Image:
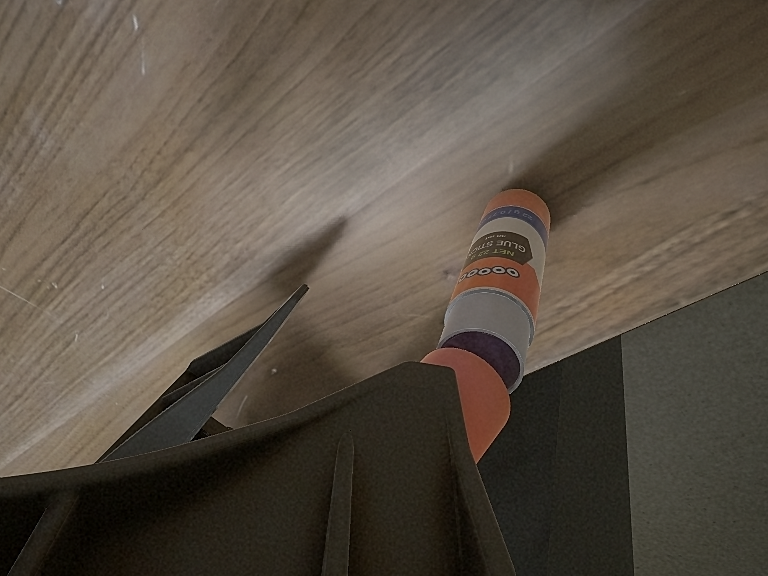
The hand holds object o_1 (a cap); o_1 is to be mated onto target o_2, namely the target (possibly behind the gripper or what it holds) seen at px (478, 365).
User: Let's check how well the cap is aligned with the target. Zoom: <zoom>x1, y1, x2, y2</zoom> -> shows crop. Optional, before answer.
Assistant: <zoom>340, 280, 540, 480</zoom>
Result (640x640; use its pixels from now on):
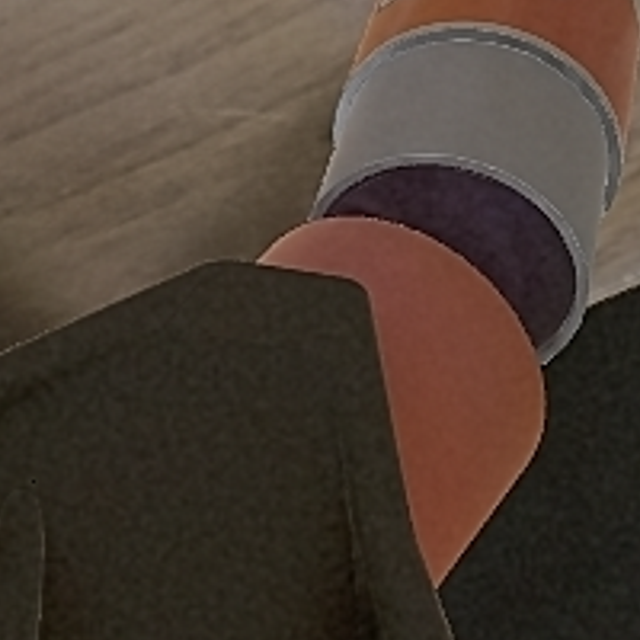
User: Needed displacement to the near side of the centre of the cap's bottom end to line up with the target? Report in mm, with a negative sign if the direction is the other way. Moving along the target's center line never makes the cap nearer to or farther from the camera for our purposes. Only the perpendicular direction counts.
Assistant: 2.9
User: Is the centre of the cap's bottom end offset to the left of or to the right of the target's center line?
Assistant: Left
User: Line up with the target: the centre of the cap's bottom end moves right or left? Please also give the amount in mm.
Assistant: 2.2 mm right
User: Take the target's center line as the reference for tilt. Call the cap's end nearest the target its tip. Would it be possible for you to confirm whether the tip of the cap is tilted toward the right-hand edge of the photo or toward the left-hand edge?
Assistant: It is tilted toward the right-hand edge.
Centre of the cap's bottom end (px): (391, 361)
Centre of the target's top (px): (442, 274)
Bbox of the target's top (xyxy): [301, 155, 589, 386]
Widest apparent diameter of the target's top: 293 px
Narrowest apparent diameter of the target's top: 224 px
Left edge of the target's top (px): (302, 234)
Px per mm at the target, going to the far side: 9.1
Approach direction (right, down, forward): [0.29, -0.51, 0.81]
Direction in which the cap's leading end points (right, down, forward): [0.54, -0.39, 0.74]
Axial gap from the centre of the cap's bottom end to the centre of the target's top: 9.2 mm
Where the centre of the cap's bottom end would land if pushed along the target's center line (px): (410, 292)
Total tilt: 16°
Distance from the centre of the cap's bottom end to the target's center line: 3.6 mm
